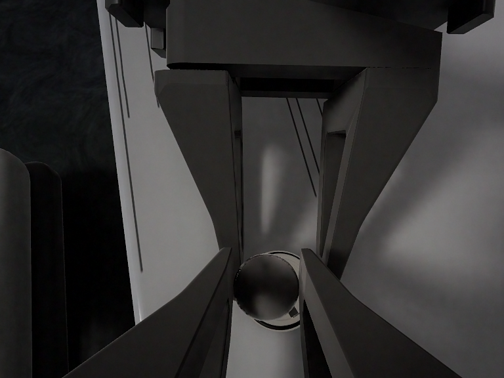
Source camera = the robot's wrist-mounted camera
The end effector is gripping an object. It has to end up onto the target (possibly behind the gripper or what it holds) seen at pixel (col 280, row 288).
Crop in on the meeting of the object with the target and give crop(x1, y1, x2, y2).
crop(140, 168, 350, 378)
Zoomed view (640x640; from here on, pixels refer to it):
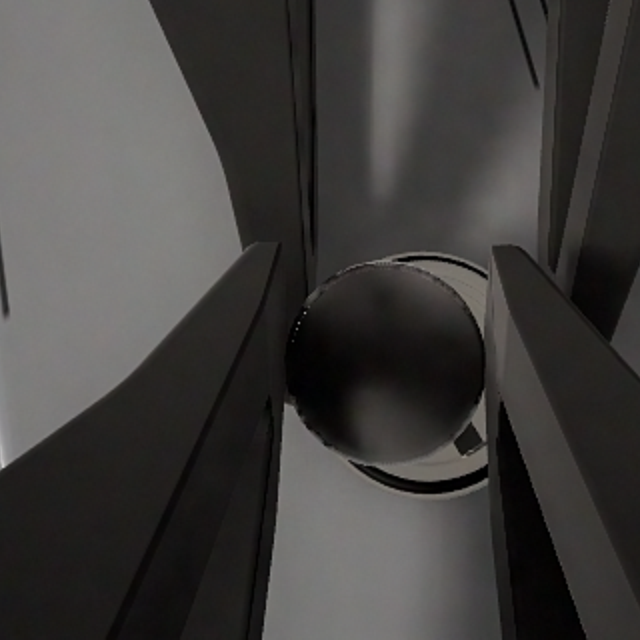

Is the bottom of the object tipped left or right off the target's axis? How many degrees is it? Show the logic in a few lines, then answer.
Bottom at (385, 359)
10 mm back along its center line: (385, 379)
If it were straight, that would be at (388, 349)
The difference has a component of 2.9 px left
At about 10.78 px/mm, that's 2.9 / 10.78 = 0.3 mm
Its upper end leans asin(0.3 / 10) = 2° that way, so its bottom points right
Final answer: 2 degrees right

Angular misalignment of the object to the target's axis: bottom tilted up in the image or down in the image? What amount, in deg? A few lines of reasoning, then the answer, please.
Bottom at (385, 359)
10 mm back along its center line: (385, 379)
If it were straight, that would be at (388, 349)
The difference has a component of 29.7 px down in the image
At about 11.08 px/mm, that's 29.7 / 11.08 = 2.7 mm
Its upper end leans asin(2.7 / 10) = 16° that way, so its bottom points up in the image
Final answer: 16 degrees up

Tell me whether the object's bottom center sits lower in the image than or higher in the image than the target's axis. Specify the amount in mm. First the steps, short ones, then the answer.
Bottom at (385, 359), target at (428, 366)
Gap along the axis ≈ 19.8 mm
Pushed straight on, it lands at (380, 376)
Its miss has a component of 9.3 px down in the image
Scale that way ≈ 8.79 px/mm
Offset = 9.3 / 8.79 = 1.1 mm
Final answer: 1.1 mm lower

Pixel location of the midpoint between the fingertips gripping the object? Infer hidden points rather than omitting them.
(385, 292)

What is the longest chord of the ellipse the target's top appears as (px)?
223

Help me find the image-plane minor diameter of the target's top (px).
214

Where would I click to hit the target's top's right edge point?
(536, 366)

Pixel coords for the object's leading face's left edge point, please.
(286, 359)

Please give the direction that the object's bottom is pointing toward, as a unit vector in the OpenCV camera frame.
[0.03, 0.07, 1.00]

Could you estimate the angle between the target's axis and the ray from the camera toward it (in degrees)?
6

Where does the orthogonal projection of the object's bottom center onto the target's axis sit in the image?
(440, 348)

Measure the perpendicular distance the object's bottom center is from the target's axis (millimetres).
5.7
